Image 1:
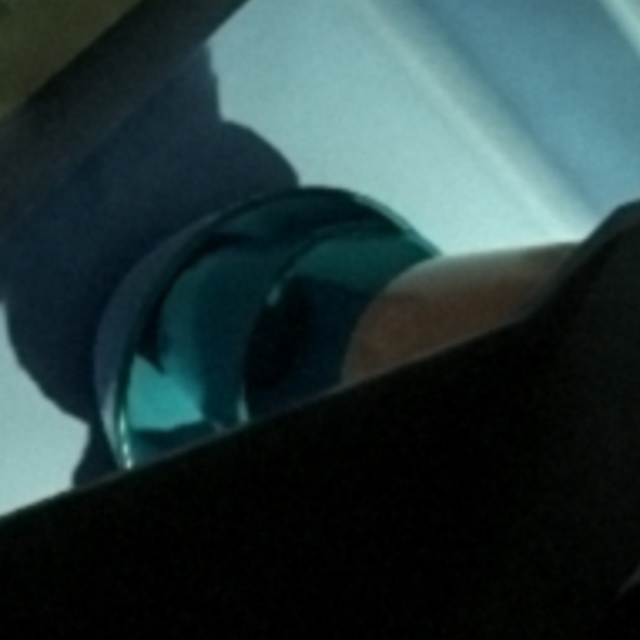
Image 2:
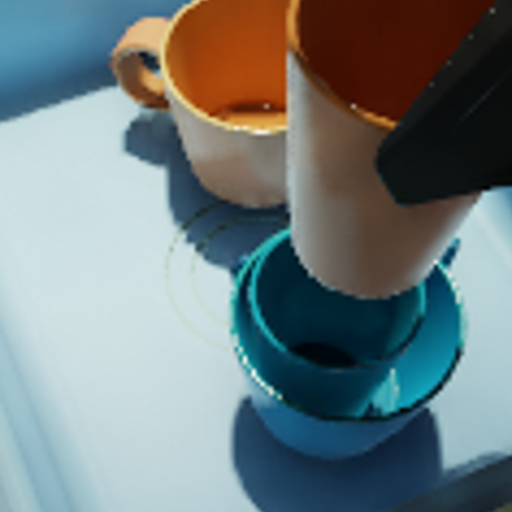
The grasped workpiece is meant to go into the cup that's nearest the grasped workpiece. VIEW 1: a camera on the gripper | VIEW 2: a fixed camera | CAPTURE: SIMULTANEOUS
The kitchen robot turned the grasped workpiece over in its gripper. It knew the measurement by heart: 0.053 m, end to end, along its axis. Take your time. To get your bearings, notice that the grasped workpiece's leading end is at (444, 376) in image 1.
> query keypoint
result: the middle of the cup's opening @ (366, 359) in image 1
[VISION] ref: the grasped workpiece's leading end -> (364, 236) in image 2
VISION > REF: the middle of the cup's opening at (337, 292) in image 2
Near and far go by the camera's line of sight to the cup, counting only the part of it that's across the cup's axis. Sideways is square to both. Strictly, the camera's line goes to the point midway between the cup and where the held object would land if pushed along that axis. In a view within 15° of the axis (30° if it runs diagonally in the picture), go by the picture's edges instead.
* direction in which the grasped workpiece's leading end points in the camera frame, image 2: [-0.03, 0.42, 0.91]
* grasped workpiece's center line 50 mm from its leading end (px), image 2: (421, 41)
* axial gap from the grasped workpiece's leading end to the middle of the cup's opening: 25.8 mm
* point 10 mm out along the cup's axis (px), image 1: (401, 369)
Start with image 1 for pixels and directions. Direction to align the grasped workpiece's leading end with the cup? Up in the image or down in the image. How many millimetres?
down, 0.6 mm
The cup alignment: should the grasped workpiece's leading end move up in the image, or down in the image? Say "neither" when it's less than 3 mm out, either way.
neither
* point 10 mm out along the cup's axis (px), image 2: (343, 268)
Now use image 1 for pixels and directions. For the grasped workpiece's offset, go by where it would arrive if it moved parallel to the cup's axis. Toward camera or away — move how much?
3.5 mm away from the camera.
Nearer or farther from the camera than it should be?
nearer
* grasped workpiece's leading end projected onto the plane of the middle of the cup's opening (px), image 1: (348, 350)
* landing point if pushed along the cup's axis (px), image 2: (347, 302)
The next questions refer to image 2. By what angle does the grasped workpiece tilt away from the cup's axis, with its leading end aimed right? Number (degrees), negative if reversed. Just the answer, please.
-1
